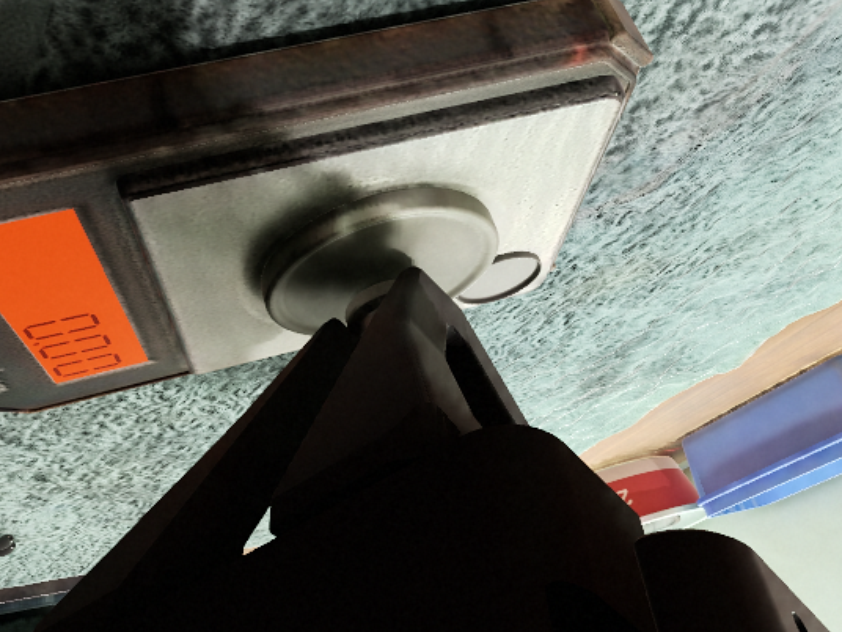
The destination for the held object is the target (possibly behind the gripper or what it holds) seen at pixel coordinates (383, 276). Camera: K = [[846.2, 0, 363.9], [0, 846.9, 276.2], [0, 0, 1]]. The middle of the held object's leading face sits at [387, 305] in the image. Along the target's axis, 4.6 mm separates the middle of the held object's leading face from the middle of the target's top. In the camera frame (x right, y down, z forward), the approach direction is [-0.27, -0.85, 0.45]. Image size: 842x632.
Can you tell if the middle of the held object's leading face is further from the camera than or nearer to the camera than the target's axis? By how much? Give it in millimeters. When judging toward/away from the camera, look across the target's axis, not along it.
Further, 2.6 mm

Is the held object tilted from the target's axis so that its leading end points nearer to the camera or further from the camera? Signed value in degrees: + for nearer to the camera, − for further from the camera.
-8

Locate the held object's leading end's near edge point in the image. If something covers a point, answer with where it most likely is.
[379, 281]

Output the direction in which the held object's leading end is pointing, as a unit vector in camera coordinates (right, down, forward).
[-0.24, -0.78, 0.58]

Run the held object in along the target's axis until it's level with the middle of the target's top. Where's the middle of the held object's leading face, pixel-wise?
[381, 284]
